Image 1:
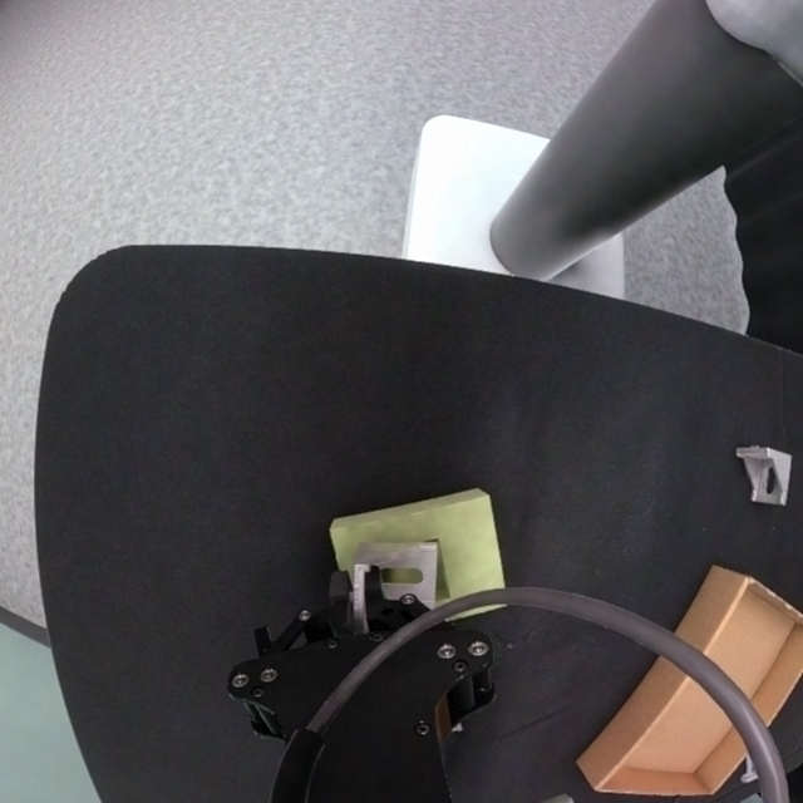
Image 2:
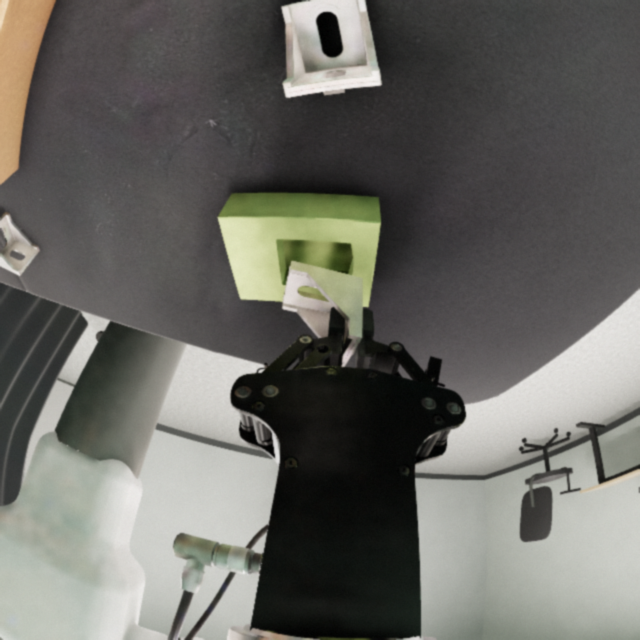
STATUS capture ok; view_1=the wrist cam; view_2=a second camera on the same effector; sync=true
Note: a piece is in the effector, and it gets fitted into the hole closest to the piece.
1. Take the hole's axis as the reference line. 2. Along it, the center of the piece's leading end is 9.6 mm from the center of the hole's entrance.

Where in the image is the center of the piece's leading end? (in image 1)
(395, 572)
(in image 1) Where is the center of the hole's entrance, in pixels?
(405, 577)
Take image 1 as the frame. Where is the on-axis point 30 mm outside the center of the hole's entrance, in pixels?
(410, 599)
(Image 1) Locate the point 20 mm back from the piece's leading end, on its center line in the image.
(397, 586)
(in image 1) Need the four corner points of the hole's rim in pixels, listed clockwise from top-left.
(358, 554), (438, 538), (450, 597), (373, 614)
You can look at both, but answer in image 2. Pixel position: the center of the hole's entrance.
(315, 265)
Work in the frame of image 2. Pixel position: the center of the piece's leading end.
(322, 286)
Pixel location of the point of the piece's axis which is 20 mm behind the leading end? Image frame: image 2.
(318, 314)
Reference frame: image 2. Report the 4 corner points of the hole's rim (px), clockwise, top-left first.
(275, 239), (355, 242), (351, 289), (282, 285)
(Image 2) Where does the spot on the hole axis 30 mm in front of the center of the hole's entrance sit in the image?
(309, 304)
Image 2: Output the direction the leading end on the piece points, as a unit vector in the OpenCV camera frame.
[0.10, -0.80, 0.59]
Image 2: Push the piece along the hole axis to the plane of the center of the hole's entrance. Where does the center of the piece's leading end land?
(323, 275)
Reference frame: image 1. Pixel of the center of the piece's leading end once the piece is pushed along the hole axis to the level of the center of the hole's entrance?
(394, 566)
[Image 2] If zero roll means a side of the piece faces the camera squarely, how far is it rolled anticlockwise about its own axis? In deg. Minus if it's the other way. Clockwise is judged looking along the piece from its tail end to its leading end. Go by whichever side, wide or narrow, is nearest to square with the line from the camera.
-8
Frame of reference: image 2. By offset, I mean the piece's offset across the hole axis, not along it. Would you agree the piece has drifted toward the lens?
No
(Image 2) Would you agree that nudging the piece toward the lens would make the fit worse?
No
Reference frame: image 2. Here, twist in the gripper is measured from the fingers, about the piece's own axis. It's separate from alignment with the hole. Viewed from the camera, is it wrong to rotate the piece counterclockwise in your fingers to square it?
No
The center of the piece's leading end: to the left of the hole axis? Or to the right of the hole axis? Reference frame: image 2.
right
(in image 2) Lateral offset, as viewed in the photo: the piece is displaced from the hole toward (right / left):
Right
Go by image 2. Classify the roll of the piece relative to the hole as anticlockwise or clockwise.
clockwise
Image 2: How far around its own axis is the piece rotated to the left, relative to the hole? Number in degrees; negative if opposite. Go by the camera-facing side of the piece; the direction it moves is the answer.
-13
